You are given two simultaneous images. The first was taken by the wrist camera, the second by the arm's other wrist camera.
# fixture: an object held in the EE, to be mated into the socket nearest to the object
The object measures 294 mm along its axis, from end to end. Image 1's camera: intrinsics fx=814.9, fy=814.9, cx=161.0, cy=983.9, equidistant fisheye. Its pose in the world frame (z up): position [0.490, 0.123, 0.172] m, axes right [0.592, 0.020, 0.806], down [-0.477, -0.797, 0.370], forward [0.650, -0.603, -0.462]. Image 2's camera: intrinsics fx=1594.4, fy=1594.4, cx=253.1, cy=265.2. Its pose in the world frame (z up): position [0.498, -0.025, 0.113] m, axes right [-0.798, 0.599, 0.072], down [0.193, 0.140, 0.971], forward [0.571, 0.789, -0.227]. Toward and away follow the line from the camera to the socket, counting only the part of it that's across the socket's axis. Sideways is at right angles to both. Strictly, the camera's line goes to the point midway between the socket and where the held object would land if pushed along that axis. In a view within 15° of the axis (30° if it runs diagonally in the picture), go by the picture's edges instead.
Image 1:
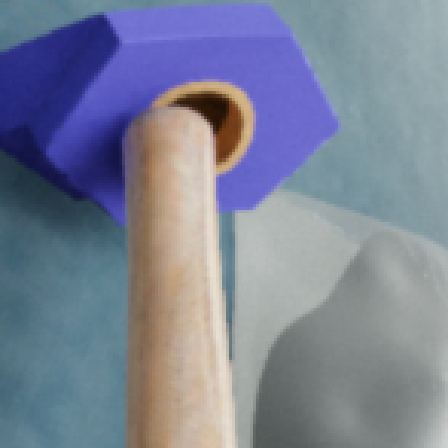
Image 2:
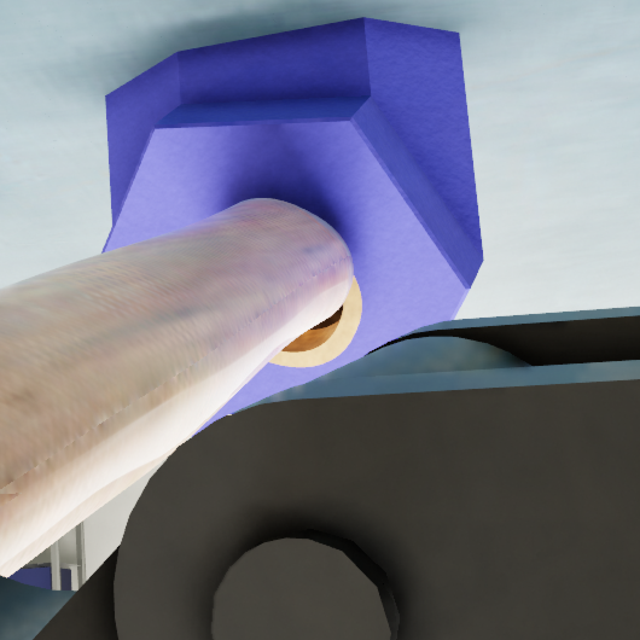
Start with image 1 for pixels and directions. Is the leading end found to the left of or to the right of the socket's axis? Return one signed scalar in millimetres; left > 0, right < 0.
7
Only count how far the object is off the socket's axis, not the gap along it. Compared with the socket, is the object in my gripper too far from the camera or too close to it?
It's too close to the camera.
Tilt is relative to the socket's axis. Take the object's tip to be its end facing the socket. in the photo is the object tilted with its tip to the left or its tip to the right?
right
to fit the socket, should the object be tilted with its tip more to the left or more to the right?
left
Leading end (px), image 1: [168, 141]
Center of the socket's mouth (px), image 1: [197, 133]
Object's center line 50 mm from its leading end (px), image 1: [174, 274]
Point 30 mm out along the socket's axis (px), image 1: [235, 202]
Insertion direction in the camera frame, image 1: [-0.26, -0.96, -0.12]
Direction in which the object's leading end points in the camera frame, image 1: [-0.02, -0.99, -0.14]
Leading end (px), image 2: [282, 260]
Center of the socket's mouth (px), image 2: [269, 290]
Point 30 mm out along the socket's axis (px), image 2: [221, 352]
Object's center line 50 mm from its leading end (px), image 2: [221, 296]
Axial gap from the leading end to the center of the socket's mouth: 2 mm
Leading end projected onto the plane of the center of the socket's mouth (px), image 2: [285, 256]
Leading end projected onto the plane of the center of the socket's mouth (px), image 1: [165, 136]
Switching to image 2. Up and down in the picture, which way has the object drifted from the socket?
Up
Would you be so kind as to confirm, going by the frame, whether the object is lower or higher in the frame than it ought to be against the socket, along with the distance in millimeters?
Higher, 7 mm
